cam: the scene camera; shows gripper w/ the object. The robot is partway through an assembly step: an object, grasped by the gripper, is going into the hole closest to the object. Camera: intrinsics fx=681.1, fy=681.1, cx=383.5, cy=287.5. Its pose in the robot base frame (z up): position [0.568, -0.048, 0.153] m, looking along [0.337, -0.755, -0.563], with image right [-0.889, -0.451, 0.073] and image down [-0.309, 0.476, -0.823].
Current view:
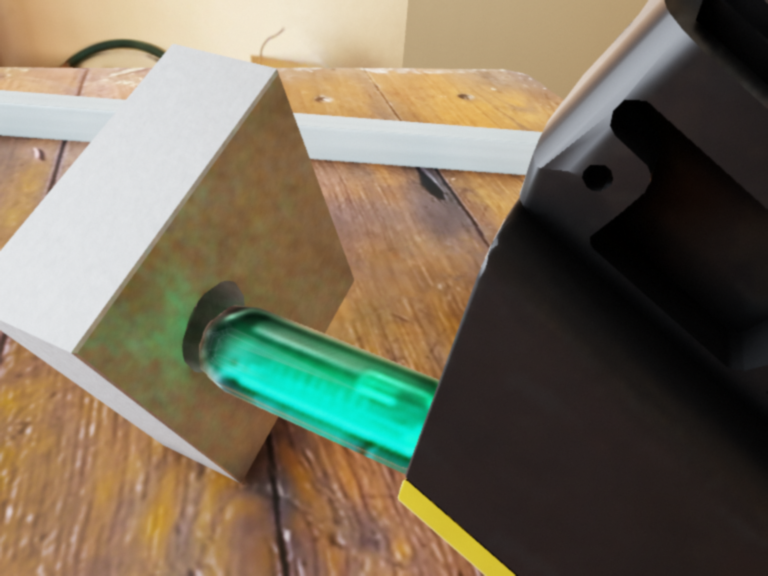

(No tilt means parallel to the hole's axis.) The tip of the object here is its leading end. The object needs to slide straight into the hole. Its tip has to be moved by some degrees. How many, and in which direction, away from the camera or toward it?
2 degrees, away from the camera.
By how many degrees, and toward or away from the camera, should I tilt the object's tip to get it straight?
2 degrees, away from the camera.
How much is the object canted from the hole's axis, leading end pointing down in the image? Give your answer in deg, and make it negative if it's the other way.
-1
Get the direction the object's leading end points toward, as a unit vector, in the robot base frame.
[1.00, 0.01, 0.03]
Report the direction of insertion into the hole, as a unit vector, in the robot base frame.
[1.00, 0.00, 0.00]
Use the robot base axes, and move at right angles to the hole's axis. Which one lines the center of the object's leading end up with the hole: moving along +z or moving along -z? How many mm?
-z, 2.8 mm
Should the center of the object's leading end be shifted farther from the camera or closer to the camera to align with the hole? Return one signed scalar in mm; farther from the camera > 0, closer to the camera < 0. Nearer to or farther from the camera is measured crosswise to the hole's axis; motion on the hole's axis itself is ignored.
5.8
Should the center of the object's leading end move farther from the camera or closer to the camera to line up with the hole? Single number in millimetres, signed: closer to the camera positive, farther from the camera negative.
-5.8
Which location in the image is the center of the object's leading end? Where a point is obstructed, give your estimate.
(212, 336)
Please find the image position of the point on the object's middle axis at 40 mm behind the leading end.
(381, 409)
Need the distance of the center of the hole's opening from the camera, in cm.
15.5 cm
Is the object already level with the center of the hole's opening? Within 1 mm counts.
no
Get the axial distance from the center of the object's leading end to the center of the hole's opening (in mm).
3.9 mm
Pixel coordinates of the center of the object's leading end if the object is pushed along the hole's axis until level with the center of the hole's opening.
(197, 330)
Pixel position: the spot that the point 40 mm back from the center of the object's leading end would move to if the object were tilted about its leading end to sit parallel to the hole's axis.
(381, 406)
